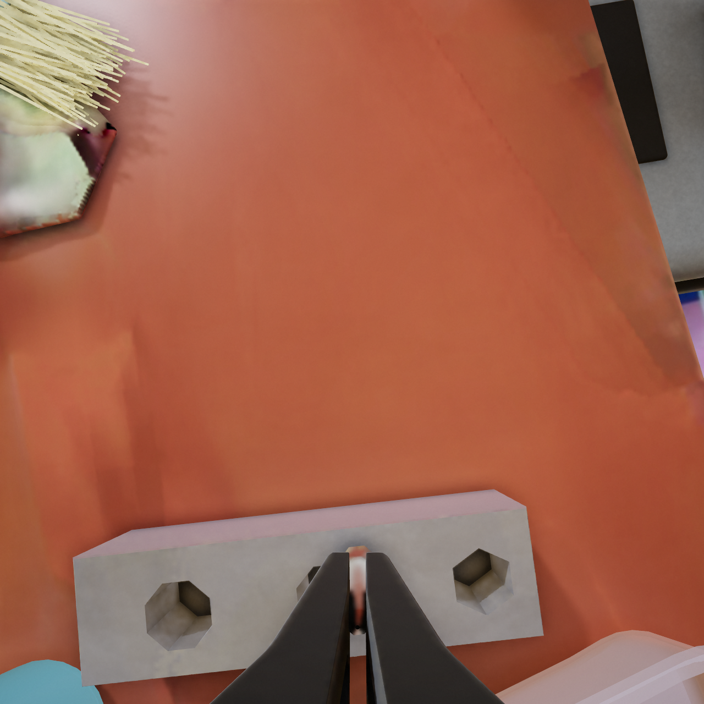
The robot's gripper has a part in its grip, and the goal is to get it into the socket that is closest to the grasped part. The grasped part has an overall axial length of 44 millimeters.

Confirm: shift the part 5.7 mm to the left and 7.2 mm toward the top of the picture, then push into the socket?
No. That move goes the wrong way. Move the part 5.7 mm to the left and 7.2 mm toward the bottom of the picture. Then push it straight in.
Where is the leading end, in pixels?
x=358, y=564
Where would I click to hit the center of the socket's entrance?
x=330, y=598
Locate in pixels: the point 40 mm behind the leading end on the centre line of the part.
x=357, y=619
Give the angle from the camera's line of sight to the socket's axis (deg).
14°
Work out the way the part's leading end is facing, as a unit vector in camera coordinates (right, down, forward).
[0.01, 0.10, 0.99]
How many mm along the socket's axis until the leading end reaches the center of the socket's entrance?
Unclear from nearly end-on: about 0 to 14 mm. A side view would help.
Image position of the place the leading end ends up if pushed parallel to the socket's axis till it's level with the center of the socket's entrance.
x=358, y=562
